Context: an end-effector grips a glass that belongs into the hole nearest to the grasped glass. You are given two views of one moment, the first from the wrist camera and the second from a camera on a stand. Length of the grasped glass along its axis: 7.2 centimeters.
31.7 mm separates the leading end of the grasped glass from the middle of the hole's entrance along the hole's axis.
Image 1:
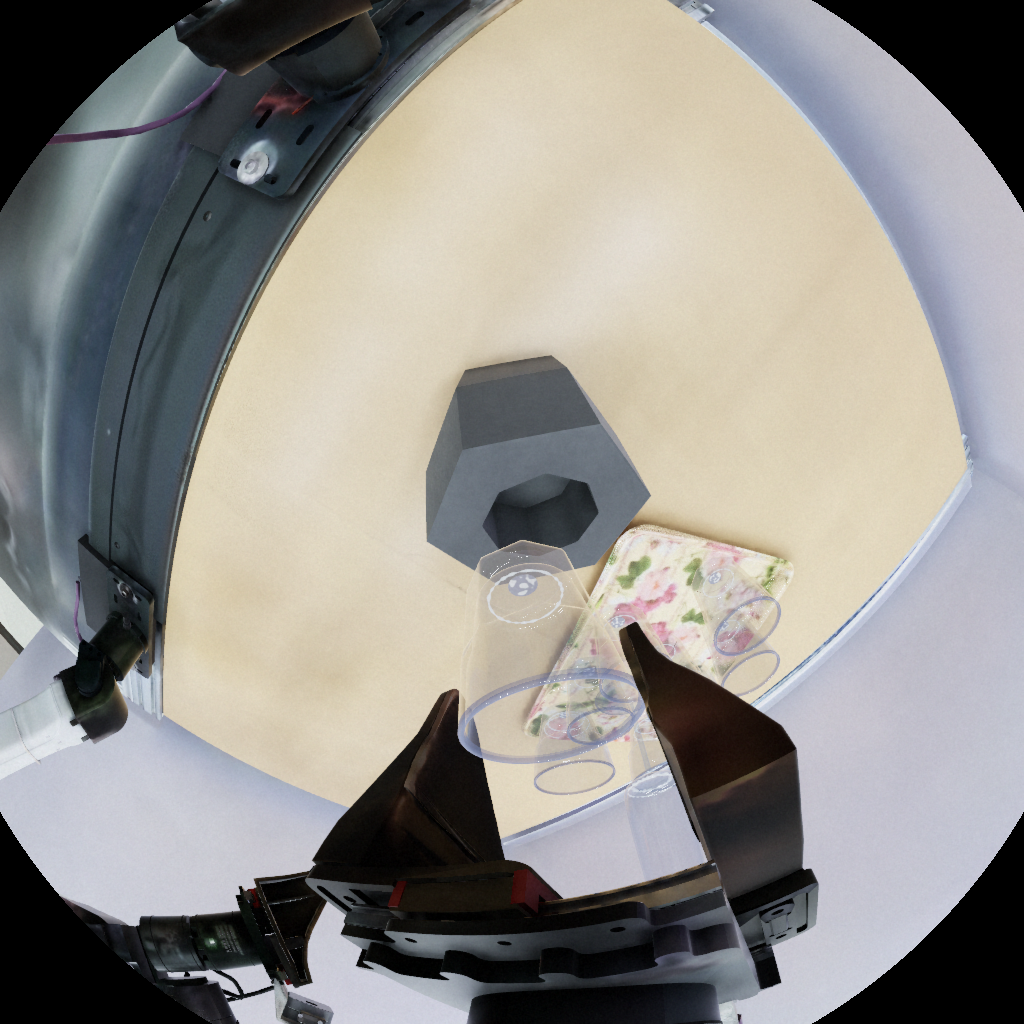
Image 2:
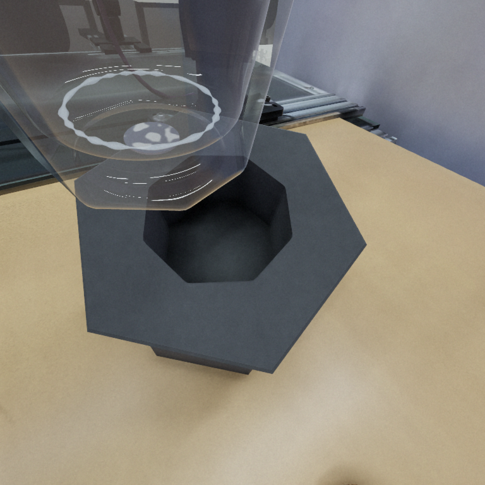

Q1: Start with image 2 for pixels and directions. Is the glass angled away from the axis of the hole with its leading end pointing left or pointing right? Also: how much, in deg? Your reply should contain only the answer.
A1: Left, 5.6 deg
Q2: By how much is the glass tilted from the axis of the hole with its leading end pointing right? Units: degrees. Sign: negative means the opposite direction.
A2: -5.6
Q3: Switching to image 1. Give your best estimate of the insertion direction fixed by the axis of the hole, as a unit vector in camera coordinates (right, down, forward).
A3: [-0.16, -0.71, 0.69]
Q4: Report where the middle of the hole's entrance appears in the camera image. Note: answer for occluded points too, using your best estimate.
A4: x=541, y=519
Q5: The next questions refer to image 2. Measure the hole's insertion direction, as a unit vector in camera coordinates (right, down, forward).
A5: [-0.07, 0.38, 0.92]
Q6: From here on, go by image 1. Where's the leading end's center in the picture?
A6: x=522, y=581
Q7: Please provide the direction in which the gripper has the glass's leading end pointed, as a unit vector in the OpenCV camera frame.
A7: [-0.13, -0.55, 0.82]
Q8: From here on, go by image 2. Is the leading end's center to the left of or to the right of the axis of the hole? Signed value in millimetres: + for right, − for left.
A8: -15
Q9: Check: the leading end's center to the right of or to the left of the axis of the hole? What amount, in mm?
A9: Left, 15 mm
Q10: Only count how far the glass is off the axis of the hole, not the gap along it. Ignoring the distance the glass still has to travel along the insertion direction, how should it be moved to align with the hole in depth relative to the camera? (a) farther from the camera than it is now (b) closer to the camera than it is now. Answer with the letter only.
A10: b
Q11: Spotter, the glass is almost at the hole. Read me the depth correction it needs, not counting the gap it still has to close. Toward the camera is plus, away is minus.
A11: +4 mm
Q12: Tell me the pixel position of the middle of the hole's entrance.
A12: x=219, y=211
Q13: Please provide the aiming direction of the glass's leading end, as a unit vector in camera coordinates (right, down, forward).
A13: [-0.12, 0.56, 0.82]
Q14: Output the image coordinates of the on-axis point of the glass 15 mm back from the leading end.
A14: x=140, y=81
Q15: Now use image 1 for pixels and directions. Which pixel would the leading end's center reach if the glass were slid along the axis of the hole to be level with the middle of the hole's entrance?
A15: x=510, y=529
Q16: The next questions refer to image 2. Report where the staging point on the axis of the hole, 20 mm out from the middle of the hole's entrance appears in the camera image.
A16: x=217, y=179
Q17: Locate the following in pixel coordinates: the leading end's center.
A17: x=154, y=146
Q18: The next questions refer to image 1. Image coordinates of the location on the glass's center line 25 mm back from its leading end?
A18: x=531, y=623
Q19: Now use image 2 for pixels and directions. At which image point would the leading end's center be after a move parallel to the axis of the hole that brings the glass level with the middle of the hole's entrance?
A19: x=176, y=208
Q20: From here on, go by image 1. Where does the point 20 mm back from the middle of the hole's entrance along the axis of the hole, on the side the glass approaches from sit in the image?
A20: x=550, y=550
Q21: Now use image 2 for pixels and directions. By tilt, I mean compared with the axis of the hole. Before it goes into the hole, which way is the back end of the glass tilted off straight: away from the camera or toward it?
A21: The back end is tilted 10.9° away from the camera.
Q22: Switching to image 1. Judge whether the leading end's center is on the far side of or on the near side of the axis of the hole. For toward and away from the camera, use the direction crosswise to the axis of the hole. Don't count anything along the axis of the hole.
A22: Far side
